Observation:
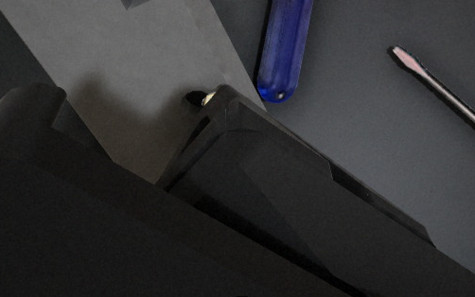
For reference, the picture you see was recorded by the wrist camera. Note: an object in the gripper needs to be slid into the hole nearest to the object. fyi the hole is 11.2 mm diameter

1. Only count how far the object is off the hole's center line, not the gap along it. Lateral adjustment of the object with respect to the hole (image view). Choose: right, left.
Left
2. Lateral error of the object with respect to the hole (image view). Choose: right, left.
Right
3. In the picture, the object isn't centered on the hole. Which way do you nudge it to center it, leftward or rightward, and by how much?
Leftward, 5.9 mm
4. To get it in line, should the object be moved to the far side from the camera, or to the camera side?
To the far side from the camera, 2.7 mm.
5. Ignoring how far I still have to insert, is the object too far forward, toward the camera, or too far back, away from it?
It's too far forward.
